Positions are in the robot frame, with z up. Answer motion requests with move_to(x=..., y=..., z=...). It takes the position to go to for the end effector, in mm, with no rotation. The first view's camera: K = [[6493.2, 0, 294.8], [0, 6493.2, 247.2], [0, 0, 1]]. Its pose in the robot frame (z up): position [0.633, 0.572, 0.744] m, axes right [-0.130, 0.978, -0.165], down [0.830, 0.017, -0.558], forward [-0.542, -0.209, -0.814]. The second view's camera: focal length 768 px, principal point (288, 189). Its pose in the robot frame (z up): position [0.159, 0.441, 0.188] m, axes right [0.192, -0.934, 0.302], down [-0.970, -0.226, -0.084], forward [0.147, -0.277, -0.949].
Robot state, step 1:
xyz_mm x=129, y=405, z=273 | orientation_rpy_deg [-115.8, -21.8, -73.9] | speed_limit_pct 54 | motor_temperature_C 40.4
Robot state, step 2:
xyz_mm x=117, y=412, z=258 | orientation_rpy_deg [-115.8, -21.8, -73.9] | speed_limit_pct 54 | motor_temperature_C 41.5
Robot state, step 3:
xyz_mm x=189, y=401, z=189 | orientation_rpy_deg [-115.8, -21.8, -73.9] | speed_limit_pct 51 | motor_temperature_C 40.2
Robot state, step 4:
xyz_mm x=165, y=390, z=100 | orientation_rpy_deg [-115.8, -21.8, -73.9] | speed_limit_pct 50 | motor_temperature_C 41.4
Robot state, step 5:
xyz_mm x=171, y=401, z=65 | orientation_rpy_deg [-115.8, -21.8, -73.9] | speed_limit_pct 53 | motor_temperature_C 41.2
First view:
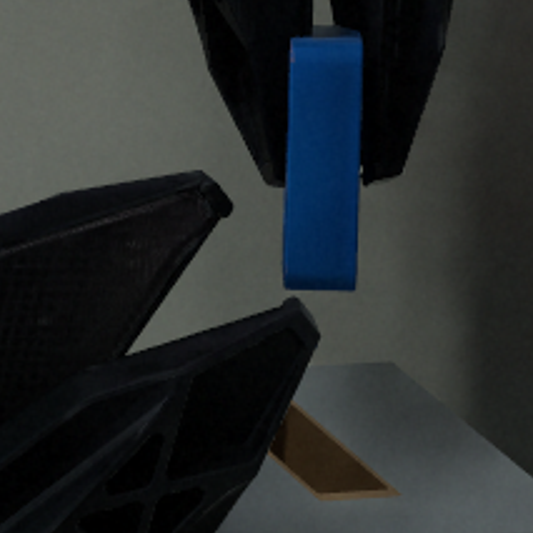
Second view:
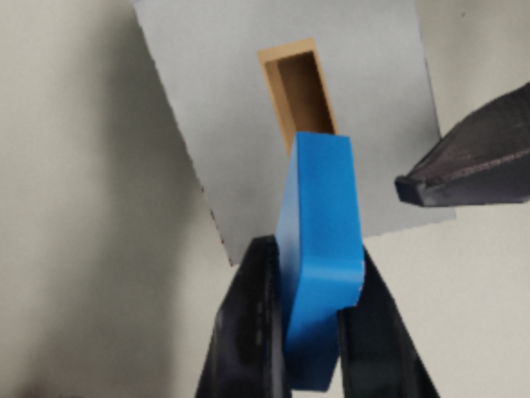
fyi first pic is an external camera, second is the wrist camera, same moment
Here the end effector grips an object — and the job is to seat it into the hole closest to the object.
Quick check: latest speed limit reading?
53%
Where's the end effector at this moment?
x=171, y=401, z=65
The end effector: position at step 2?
x=117, y=412, z=258
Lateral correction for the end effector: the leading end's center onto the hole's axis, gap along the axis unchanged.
move_to(x=173, y=401, z=66)
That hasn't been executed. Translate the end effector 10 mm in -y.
move_to(x=171, y=391, z=65)
